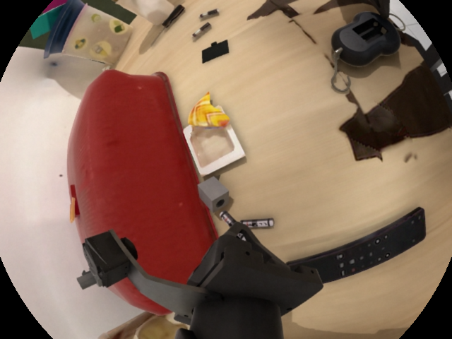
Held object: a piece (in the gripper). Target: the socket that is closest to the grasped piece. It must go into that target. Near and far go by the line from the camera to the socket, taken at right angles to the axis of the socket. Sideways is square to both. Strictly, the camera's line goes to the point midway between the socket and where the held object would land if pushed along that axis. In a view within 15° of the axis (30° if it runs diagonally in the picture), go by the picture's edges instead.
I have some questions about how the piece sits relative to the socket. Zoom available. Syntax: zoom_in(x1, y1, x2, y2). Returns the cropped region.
zoom_in(160, 170, 260, 270)
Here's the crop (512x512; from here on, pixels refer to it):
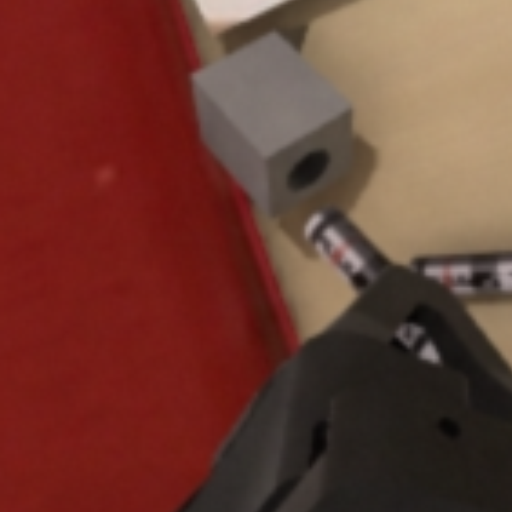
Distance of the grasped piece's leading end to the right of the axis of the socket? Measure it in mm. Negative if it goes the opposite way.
-5.9
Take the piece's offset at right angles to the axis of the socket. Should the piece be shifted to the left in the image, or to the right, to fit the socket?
It should be shifted to the right.
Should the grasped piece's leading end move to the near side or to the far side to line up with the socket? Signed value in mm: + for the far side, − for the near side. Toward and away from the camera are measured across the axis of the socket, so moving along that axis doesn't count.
-2.4
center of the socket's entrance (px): [308, 170]
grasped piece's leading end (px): [318, 217]
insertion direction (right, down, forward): [-0.62, -0.53, 0.58]
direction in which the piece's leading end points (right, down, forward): [-0.62, -0.53, 0.58]
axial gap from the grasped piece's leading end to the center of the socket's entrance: 9.5 mm
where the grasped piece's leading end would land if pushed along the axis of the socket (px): [293, 191]
